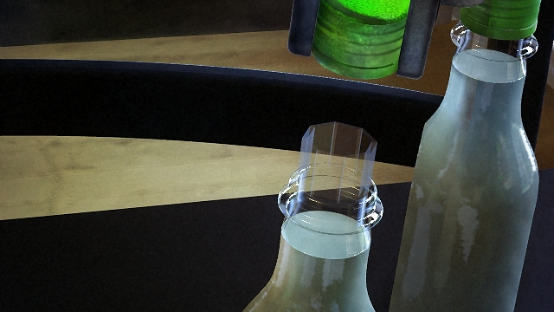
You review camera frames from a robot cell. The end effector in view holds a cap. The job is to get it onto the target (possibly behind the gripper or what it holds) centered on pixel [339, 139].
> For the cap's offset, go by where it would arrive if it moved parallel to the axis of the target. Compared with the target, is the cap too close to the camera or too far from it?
Too far

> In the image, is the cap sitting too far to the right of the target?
Yes

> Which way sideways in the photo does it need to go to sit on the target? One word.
left

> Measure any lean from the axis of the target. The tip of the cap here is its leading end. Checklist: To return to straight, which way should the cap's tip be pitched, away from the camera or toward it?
The tip should be pitched 8° toward the camera.

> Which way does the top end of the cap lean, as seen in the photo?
Right

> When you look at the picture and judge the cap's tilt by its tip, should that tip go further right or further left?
The tip should go further right.

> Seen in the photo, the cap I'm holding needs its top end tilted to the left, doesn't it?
Yes
